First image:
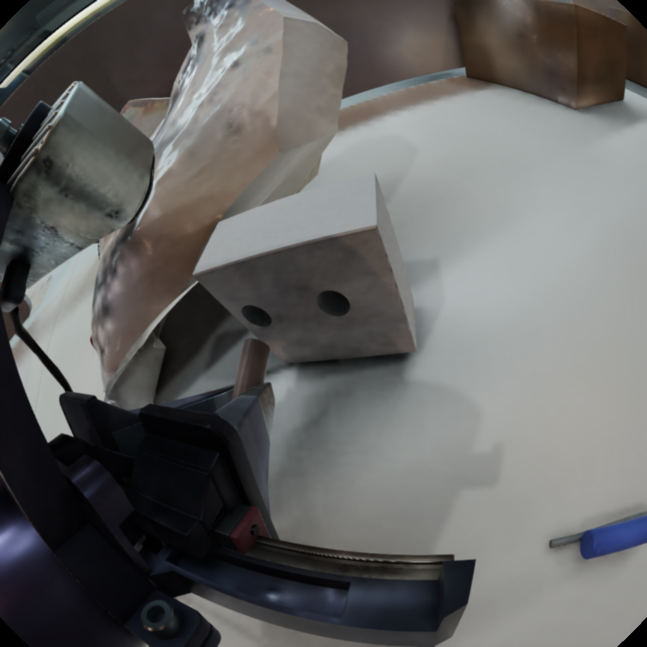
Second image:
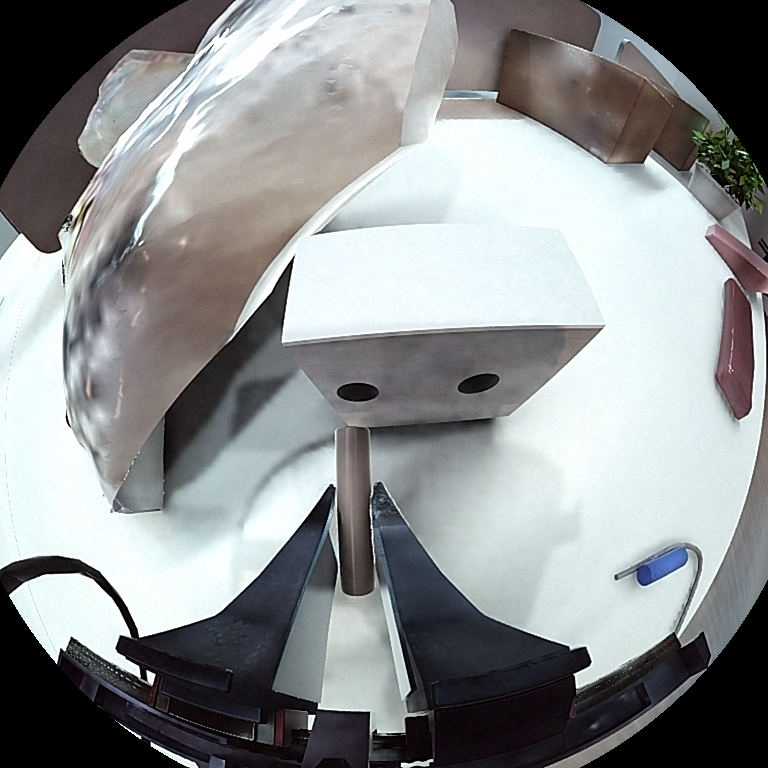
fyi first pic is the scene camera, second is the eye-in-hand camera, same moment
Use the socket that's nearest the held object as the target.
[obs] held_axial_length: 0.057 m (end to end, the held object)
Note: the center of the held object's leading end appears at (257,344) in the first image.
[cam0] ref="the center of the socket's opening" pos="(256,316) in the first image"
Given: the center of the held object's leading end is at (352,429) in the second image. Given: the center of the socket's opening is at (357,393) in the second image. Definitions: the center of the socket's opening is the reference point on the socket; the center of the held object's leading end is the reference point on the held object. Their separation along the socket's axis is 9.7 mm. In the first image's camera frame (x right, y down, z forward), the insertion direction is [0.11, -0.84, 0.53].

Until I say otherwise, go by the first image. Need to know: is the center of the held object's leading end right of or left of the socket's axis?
Right
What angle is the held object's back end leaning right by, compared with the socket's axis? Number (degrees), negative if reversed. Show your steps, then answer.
Leading end at (257,344)
20 mm back along its center line: (250,383)
If it were straight, that would be at (248,382)
The difference has a component of 1.6 px right
At about 2.12 px/mm, that's 1.6 / 2.12 = 0.8 mm
Its back end leans asin(0.8 / 20) = 2° that way, so its leading end points left
So: 2
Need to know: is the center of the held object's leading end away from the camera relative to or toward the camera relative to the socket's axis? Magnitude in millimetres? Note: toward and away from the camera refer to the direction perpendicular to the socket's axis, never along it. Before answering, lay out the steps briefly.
The first image: leading end at (257,344), socket at (256,316)
The second image: leading end at (352,429), socket at (357,393)
Let g be the gap along the axis, d the offset away from the first image's camera, and s the offset to the right in the first image
s ≈ 3.8 mm
In the first image it looks 13.5 mm out along the axis: 0.86 g + 0.52 d - 0.01 s = 13.5
In the second image it looks -2.1 mm across the axis (right is positive): -0.53 d + 0.85 s = -2.1
Solving: g = 9.7 mm, d = 10.1 mm
So: 10.1 mm away
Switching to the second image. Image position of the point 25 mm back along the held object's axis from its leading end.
(354,500)
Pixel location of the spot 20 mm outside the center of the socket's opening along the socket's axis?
(359,454)
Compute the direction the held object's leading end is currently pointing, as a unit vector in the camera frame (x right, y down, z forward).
[-0.04, -0.96, 0.29]
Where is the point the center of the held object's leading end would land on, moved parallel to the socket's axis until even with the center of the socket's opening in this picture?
(352,403)
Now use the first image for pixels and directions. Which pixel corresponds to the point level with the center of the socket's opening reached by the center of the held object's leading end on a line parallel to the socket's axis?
(261,328)
